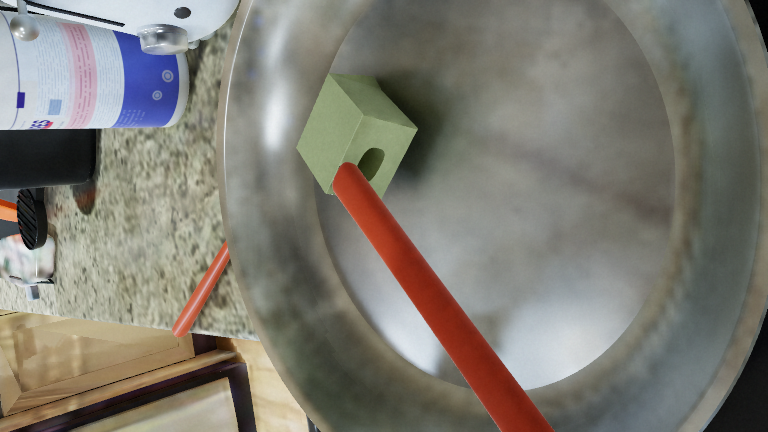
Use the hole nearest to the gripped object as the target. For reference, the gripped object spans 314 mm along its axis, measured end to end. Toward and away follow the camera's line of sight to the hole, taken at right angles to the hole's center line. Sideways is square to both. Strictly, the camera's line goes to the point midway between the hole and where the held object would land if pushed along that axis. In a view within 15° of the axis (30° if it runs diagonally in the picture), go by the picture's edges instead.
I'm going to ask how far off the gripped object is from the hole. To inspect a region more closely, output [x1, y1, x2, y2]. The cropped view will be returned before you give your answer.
[270, 100, 440, 270]
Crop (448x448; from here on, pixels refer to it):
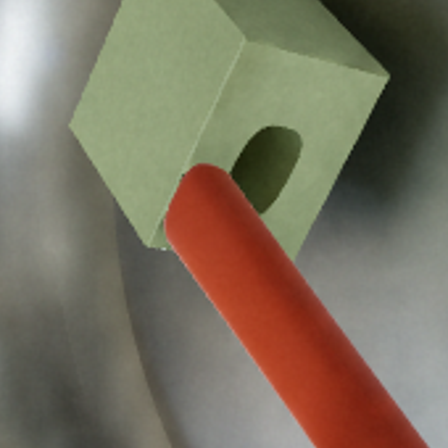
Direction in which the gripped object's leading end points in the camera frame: [-0.42, -0.57, 0.71]
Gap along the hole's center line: 14 mm
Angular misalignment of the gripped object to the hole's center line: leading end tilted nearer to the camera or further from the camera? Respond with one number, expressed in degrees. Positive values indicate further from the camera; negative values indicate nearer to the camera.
1.2
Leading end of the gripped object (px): (186, 191)
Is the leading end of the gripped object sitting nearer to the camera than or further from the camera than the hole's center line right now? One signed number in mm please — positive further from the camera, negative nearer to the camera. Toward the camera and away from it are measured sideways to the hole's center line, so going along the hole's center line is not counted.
-20
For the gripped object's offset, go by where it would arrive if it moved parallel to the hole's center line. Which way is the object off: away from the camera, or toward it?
toward
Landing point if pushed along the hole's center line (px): (157, 149)
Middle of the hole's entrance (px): (261, 172)
